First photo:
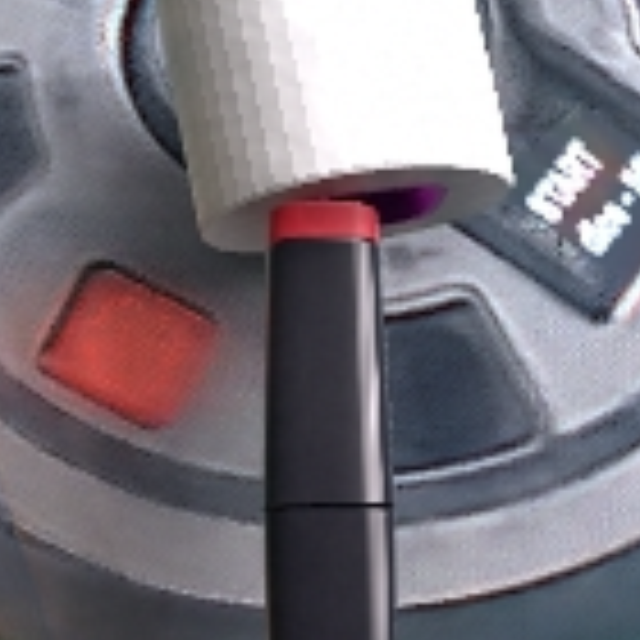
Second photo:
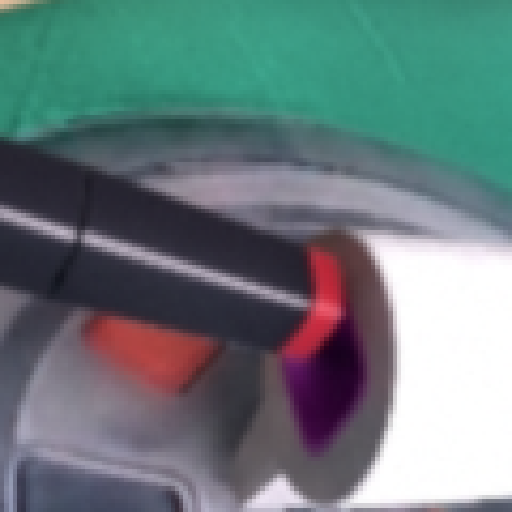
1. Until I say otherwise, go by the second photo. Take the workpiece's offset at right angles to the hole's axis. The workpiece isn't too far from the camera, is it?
No, it isn't.

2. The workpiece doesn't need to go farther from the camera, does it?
Yes, it does.

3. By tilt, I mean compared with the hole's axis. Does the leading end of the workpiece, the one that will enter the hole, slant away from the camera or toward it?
toward

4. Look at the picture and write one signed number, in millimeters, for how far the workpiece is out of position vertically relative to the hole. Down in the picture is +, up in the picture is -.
-8 mm

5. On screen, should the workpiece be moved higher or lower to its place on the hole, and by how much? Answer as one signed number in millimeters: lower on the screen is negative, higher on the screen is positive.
-8 mm

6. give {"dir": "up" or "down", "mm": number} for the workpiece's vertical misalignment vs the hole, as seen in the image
{"dir": "up", "mm": 8}

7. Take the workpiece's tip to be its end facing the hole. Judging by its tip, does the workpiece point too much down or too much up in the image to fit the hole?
down
